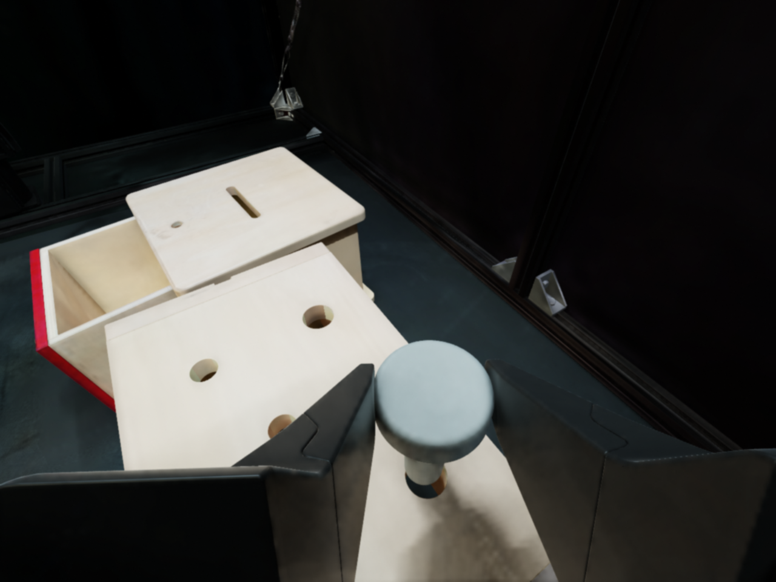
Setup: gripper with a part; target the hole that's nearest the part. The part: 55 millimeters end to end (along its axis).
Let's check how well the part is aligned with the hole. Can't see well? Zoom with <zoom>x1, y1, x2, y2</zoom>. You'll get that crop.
<zoom>330, 360, 490, 520</zoom>
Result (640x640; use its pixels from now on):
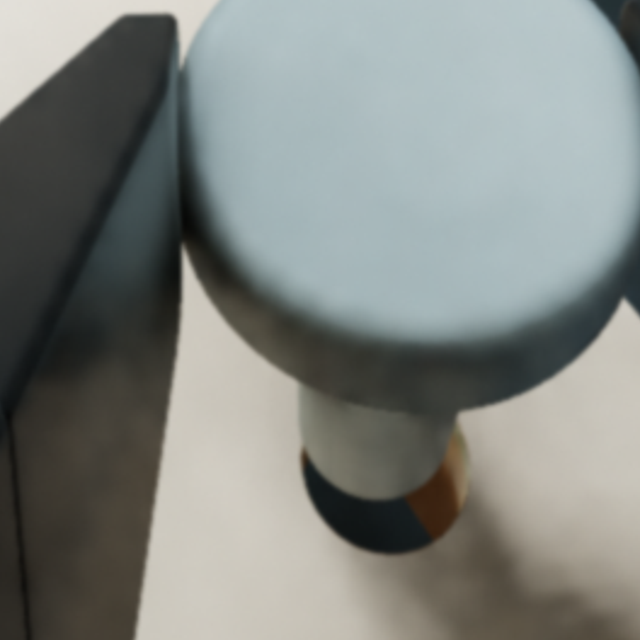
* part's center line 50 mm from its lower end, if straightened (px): (413, 155)
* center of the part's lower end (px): (374, 420)
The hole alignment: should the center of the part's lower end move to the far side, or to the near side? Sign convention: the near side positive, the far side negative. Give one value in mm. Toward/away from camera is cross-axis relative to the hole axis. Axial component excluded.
+2
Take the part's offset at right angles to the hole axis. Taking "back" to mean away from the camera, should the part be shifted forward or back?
forward
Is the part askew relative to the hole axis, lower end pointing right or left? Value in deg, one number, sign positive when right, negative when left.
0
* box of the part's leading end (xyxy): [298, 344, 450, 502]
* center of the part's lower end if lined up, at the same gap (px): (388, 441)
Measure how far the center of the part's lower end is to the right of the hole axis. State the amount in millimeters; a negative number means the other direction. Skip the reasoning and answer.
-2
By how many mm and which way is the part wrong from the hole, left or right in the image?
2 mm left
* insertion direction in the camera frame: [0.01, 0.70, 0.72]
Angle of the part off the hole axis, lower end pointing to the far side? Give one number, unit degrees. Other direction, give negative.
-1
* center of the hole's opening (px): (385, 461)
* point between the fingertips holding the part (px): (374, 75)
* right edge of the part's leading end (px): (450, 438)
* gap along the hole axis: 5 mm
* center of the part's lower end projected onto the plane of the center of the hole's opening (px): (371, 440)
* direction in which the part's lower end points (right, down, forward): [0.02, 0.71, 0.70]
